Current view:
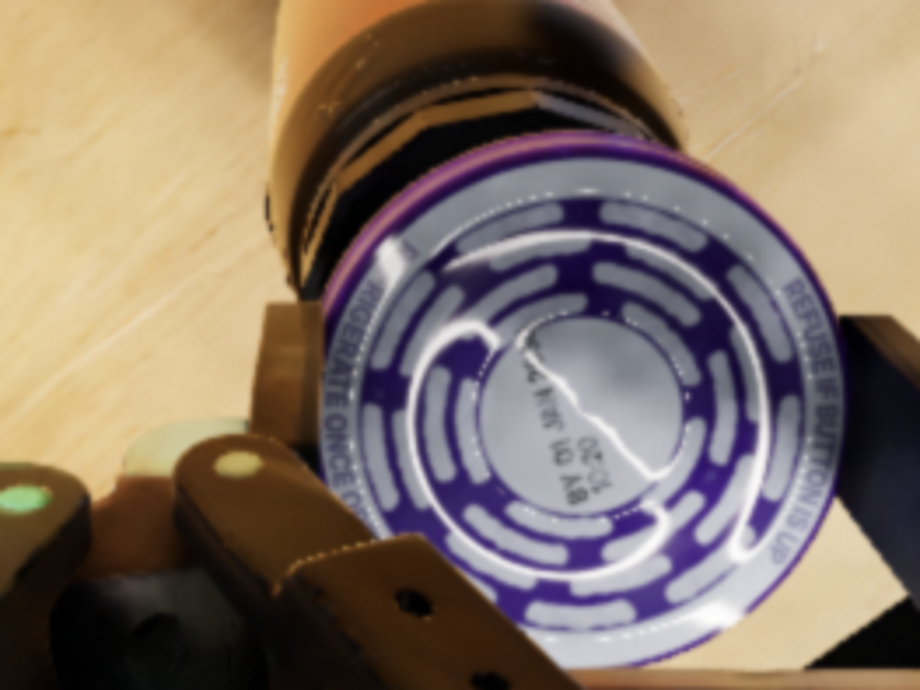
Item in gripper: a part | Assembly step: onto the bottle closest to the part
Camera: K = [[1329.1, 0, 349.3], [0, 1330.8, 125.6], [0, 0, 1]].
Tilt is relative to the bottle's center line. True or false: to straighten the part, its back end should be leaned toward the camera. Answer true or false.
false
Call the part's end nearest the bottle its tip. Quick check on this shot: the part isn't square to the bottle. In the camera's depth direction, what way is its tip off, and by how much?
Away from the camera, 15°
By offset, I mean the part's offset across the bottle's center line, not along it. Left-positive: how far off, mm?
-3.5 mm
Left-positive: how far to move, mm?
3.5 mm
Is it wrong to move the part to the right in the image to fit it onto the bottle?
Yes
